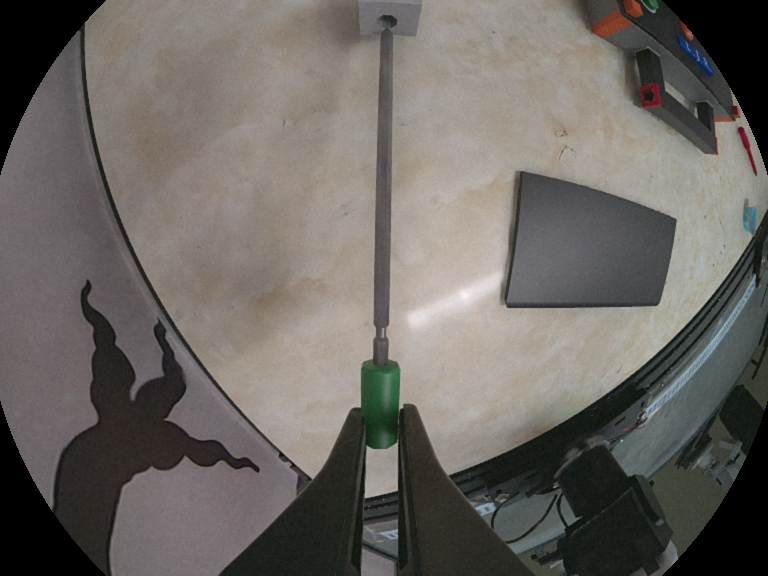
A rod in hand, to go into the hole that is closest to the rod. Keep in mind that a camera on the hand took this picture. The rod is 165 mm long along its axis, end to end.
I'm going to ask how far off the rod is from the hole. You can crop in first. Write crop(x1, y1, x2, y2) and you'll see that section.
crop(340, 0, 440, 100)
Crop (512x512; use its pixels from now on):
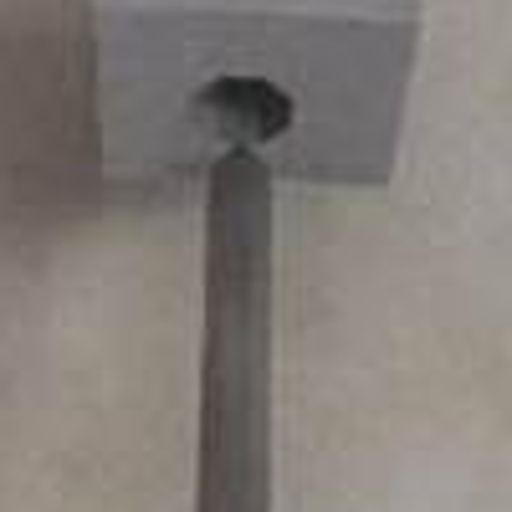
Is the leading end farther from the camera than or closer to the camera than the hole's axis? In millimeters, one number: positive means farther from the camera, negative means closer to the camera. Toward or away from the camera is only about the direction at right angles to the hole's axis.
1.8
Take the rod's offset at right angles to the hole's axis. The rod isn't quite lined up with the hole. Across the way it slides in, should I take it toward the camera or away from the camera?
toward
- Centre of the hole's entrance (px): [240, 112]
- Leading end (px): [240, 151]
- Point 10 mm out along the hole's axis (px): [238, 183]
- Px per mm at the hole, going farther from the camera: 8.0
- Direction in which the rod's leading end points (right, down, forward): [0.02, -1.00, -0.08]
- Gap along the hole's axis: 3.6 mm
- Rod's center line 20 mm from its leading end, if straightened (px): [236, 308]
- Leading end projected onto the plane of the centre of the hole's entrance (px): [241, 126]
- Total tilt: 1°
